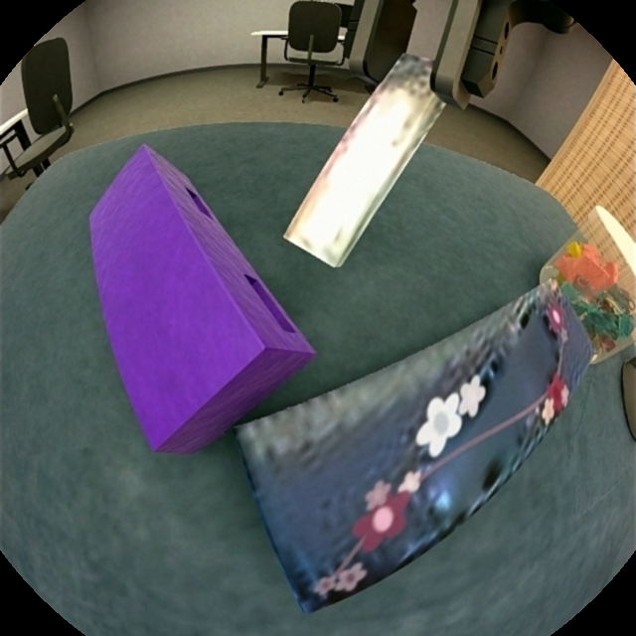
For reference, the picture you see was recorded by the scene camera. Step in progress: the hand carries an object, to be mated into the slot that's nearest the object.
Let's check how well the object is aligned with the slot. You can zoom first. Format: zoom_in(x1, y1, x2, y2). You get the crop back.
zoom_in(170, 60, 550, 440)
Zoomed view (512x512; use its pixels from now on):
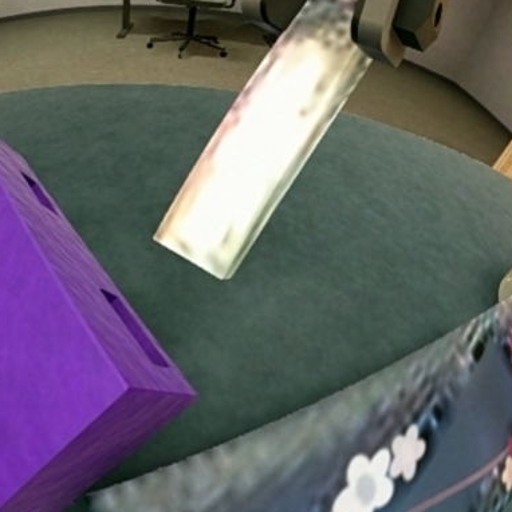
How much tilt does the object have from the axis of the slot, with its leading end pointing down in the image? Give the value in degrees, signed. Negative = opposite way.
18
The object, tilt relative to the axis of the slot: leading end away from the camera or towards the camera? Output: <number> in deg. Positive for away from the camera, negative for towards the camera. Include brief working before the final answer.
If it were straight, the object would be seen about 90° from end-on
It's seen about 86° from end-on
Its rear end leans 90 - 86 = 4° towards the camera, so its leading end points away from the camera
Answer: 4
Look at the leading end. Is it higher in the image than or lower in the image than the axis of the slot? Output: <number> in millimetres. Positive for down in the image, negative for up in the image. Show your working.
Leading end at (191, 261), slot at (133, 327)
Gap along the axis ≈ 19.0 mm
Pushed straight in, it lands at (128, 319)
Its miss has a component of 9.5 px up in the image
Scale that way ≈ 4.49 px/mm
Offset = 9.5 / 4.49 = 2.1 mm
Answer: -2.1
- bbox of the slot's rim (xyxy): [100, 288, 168, 367]
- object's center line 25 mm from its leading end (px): (249, 164)
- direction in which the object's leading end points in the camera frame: [-0.50, 0.83, 0.25]
